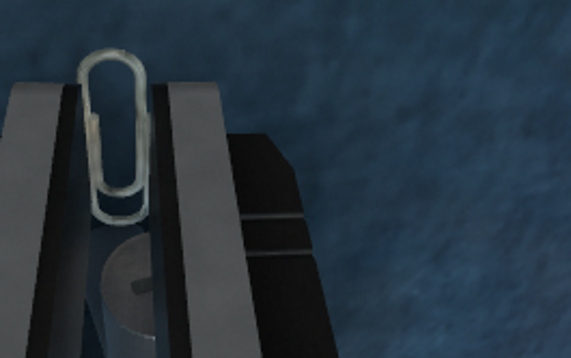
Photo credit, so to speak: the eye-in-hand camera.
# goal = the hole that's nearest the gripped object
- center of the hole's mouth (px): [162, 280]
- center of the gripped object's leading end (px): [121, 223]
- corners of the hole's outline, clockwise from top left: [129, 281], [190, 266], [195, 279], [133, 296]
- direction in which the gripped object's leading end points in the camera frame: [-0.01, 0.61, 0.79]
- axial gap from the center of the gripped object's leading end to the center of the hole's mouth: 12 mm
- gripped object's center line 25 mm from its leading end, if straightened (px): [113, 80]
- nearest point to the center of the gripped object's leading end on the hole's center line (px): [164, 234]
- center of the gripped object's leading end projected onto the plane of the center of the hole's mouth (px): [124, 270]
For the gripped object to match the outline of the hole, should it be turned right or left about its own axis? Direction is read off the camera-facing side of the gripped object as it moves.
right
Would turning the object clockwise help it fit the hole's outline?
No.
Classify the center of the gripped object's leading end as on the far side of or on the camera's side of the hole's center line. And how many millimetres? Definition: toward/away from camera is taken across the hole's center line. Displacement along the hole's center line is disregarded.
far side, 2 mm
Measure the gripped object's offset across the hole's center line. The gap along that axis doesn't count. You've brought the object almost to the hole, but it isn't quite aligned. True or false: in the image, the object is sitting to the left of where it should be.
True
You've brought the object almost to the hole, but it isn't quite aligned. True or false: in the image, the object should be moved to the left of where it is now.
False
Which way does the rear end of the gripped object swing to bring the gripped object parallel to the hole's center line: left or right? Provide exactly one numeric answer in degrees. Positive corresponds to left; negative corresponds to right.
1
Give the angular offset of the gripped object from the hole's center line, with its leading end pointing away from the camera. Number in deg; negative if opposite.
-1
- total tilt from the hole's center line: 1°
